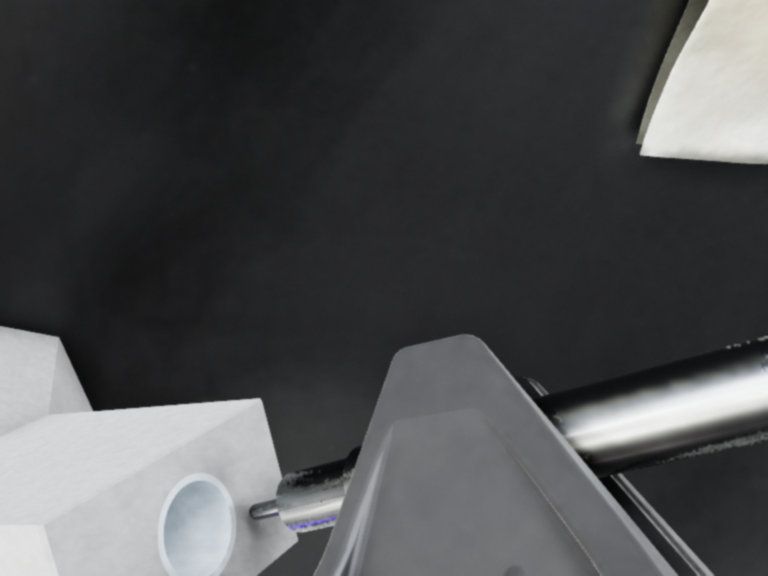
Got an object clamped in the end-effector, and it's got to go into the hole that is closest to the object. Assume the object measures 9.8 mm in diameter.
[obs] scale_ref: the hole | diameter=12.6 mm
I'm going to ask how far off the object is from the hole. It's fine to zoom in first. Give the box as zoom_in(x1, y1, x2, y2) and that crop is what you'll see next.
zoom_in(90, 276, 390, 576)
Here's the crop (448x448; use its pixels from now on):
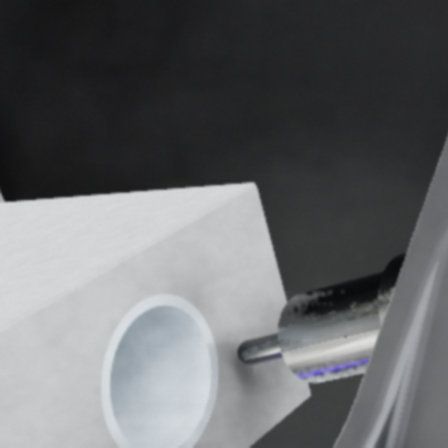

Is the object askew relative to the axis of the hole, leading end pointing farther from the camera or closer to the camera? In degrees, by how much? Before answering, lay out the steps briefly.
If it were straight, the object would be seen about 50° from end-on
It's seen about 43° from end-on
Its back end leans 50 - 43 = 7° closer to the camera, so its leading end points farther from the camera
Final answer: farther, 7 deg

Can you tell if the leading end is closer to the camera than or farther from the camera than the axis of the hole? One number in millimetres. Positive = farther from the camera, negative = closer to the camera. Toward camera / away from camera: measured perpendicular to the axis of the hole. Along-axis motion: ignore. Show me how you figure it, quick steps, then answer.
Leading end at (241, 354), hole at (162, 378)
Gap along the axis ≈ 0.8 mm
Pushed straight in, it lands at (234, 354)
Its miss has a component of 70.4 px farther from the camera
Scale that way ≈ 7.5 px/mm
Offset = 70.4 / 7.5 = 9.4 mm
Final answer: 9.4

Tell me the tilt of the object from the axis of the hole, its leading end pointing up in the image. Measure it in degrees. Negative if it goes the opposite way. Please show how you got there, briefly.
Leading end at (241, 354)
10 mm back along its center line: (316, 336)
If it were straight, that would be at (327, 354)
The difference has a component of 18.3 px up in the image
At about 11.56 px/mm, that's 18.3 / 11.56 = 1.6 mm
Its back end leans asin(1.6 / 10) = 9° that way, so its leading end points down in the image
Final answer: -9

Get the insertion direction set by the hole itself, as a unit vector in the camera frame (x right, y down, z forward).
[-0.85, 0.12, 0.52]

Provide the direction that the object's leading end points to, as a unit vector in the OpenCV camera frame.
[-0.76, 0.31, 0.58]

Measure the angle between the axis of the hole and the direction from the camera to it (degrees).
47 deg
